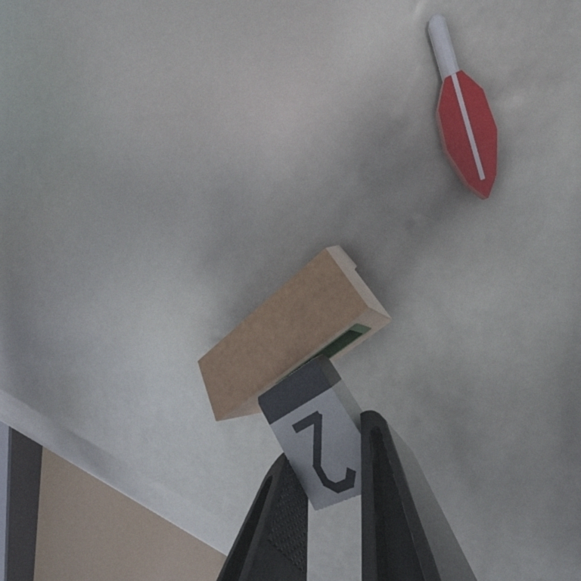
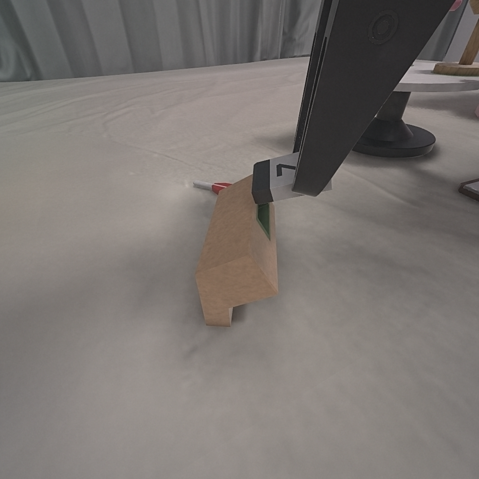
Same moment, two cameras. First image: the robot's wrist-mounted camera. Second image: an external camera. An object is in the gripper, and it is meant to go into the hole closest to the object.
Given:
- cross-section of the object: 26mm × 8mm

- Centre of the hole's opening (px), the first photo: (323, 356)
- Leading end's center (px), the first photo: (289, 376)
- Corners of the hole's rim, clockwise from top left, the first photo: (283, 378), (349, 329), (363, 333), (301, 377)
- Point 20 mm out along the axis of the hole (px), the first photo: (352, 408)
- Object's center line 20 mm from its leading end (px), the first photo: (325, 437)
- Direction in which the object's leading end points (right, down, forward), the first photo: [-0.52, -0.80, 0.29]
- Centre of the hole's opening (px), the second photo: (263, 210)
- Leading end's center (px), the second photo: (254, 183)
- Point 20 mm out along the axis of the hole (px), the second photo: (297, 195)
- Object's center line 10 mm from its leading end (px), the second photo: (273, 178)
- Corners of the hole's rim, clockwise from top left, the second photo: (259, 187), (268, 204), (269, 235), (257, 217)
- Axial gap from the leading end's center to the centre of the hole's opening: 4.6 mm
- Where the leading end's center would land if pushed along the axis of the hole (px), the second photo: (246, 187)
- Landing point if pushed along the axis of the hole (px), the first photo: (283, 362)

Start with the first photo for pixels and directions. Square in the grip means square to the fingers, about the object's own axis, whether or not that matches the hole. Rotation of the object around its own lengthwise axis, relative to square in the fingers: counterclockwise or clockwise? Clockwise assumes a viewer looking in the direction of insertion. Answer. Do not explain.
Counterclockwise

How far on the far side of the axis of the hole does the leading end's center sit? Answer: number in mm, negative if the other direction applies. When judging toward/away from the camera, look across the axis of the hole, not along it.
-15.3

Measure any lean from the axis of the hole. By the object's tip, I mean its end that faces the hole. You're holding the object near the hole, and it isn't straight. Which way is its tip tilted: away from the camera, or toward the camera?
toward

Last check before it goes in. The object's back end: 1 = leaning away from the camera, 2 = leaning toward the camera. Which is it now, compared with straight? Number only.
1

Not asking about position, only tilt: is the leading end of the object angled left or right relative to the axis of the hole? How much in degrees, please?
4 degrees left

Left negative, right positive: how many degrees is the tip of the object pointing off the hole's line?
-4°

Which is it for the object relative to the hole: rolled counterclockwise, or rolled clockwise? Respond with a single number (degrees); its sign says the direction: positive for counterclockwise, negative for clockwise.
6

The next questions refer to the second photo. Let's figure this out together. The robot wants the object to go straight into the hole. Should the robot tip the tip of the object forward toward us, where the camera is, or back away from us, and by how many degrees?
Back away from us, 4 degrees.

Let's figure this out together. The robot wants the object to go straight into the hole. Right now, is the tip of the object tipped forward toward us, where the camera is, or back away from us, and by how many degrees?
Forward toward us, 4 degrees.
